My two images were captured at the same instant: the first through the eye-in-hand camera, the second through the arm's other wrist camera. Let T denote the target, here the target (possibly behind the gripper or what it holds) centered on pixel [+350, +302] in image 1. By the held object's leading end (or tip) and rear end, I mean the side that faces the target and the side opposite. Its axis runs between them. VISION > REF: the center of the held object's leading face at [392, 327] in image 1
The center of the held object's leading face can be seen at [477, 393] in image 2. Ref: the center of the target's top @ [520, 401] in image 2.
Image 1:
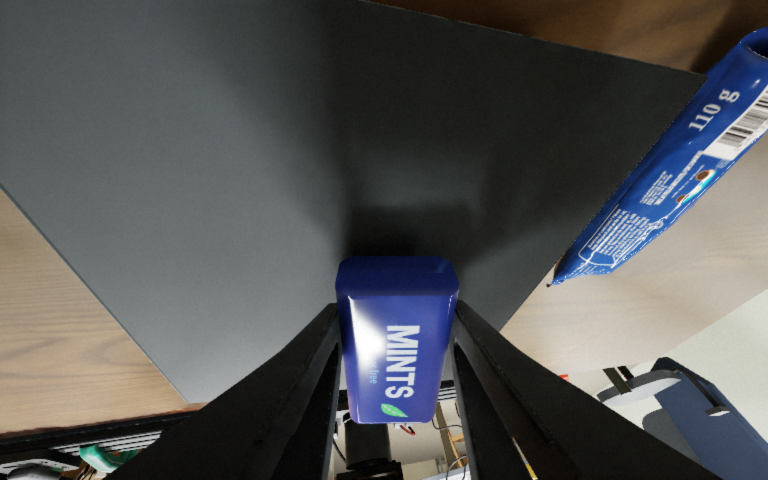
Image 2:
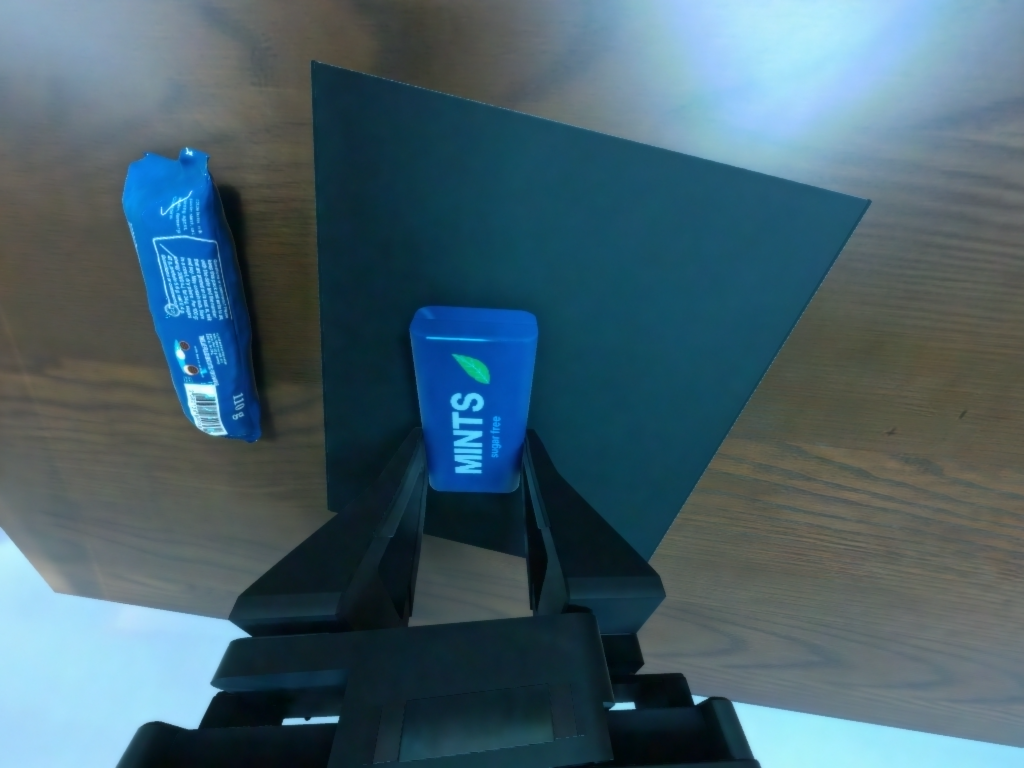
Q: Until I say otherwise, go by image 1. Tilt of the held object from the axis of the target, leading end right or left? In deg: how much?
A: right, 6.9°
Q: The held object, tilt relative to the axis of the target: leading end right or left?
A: right
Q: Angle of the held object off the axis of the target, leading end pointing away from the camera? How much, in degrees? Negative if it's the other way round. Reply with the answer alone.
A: 11.6
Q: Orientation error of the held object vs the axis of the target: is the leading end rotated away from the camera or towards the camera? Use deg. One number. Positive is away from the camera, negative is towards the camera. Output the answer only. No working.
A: 11.6
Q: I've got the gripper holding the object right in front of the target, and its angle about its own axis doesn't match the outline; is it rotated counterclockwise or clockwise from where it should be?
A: It's rotated 8.2° counterclockwise from where it should be.
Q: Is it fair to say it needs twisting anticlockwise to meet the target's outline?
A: No
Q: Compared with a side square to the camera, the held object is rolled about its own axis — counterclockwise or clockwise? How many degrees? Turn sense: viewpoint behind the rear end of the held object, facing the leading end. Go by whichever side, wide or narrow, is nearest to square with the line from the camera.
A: clockwise, 3.2°
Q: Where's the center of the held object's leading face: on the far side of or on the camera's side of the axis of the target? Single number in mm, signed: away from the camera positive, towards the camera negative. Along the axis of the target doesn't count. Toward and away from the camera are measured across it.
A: 8.1
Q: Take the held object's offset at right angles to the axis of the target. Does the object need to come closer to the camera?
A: Yes.
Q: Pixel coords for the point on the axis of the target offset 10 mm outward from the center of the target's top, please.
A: [351, 322]
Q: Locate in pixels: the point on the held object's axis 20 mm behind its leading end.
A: [394, 368]
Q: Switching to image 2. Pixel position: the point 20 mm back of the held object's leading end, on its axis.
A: [473, 427]
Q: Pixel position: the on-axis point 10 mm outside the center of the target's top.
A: [518, 412]
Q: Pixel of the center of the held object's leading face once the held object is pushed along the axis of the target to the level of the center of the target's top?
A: [481, 382]
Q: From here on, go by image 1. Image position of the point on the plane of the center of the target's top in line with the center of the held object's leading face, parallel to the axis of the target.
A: [389, 307]
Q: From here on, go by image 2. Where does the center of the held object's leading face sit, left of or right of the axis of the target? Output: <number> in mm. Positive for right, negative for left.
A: -18.7
